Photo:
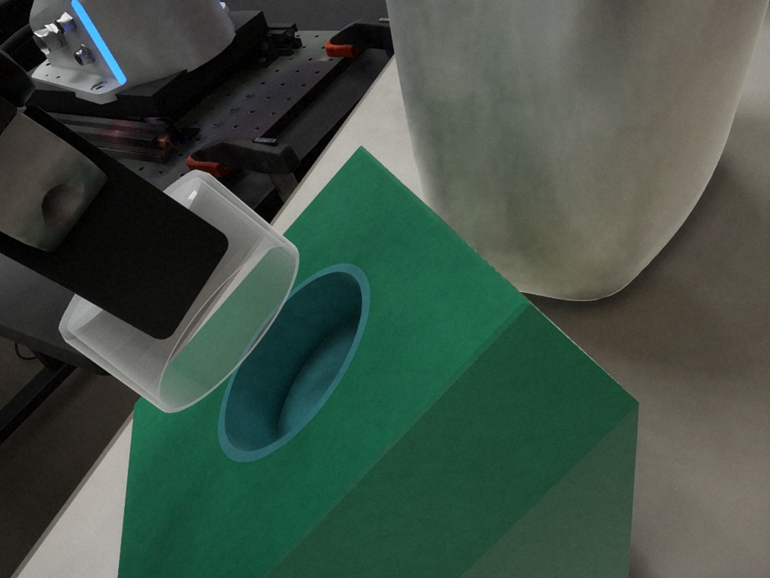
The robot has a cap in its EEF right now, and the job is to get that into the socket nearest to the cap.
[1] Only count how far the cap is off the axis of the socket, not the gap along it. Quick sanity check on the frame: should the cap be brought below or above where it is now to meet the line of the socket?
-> Above

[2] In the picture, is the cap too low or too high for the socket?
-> It's too low in the picture.

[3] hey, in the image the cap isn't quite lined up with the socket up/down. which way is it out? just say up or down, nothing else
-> down

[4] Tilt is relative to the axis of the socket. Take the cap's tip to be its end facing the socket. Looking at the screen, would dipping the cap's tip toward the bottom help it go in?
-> No

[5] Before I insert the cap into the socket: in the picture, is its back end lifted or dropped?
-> Lifted

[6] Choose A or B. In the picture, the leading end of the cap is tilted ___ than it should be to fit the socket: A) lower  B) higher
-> A

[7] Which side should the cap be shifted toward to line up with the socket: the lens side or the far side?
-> the lens side
